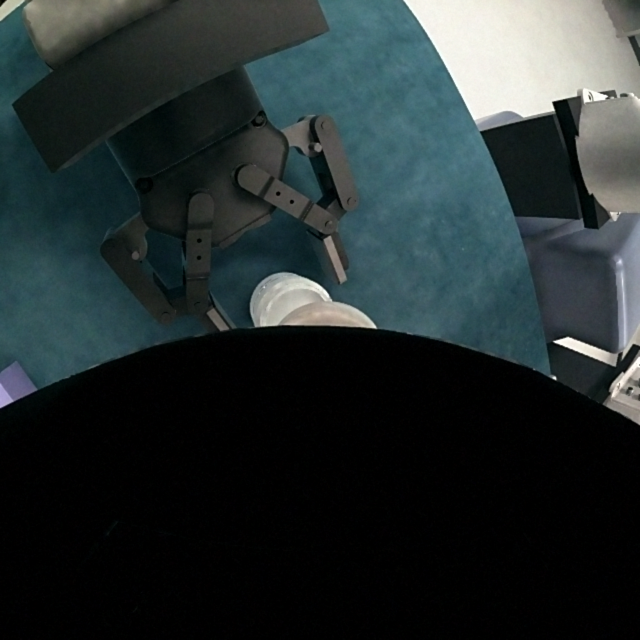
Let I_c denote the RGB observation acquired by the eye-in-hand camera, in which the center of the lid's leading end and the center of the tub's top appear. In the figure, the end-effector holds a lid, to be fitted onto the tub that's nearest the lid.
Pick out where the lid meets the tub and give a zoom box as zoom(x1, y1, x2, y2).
zoom(250, 240, 440, 430)
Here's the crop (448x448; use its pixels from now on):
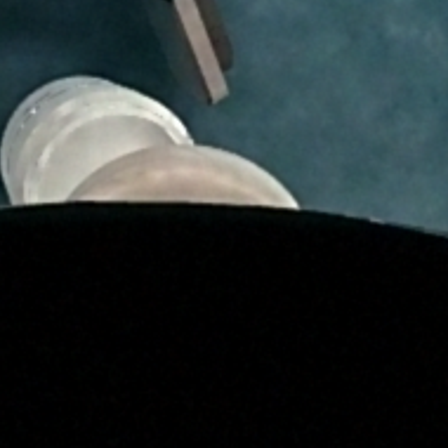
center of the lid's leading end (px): (179, 276)
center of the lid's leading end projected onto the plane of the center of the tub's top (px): (127, 220)
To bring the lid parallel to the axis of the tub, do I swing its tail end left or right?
right
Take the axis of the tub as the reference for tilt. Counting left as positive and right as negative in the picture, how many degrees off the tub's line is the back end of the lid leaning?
19°
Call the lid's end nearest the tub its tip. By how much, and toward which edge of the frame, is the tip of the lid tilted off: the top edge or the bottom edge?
4° toward the top edge
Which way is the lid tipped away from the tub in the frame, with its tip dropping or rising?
rising
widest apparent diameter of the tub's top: 180 px
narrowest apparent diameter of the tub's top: 166 px
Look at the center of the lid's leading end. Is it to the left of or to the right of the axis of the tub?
right
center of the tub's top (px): (118, 195)
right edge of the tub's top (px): (203, 188)
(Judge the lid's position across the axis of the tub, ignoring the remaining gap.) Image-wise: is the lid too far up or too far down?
Too far down
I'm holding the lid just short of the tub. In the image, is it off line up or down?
down
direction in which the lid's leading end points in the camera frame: [0.02, -0.32, 0.95]
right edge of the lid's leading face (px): (316, 278)
